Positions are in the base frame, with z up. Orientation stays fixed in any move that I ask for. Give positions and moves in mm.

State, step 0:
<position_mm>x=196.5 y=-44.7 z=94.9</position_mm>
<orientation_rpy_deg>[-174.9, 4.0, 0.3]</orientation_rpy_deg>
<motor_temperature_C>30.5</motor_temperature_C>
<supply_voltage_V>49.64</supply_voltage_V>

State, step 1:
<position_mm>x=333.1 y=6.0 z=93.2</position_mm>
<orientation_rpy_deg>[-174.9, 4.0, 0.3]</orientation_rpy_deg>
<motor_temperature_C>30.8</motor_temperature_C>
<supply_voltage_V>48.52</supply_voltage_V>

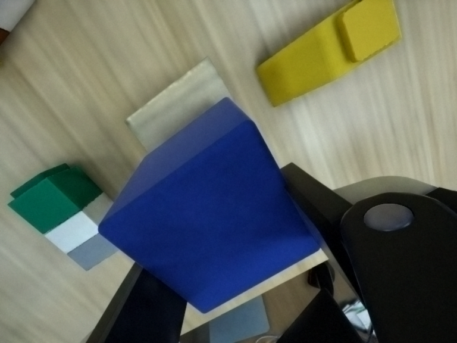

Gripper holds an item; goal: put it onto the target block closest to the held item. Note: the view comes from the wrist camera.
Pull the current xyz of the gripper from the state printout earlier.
x=333.1 y=6.0 z=93.2
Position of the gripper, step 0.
x=196.5 y=-44.7 z=94.9
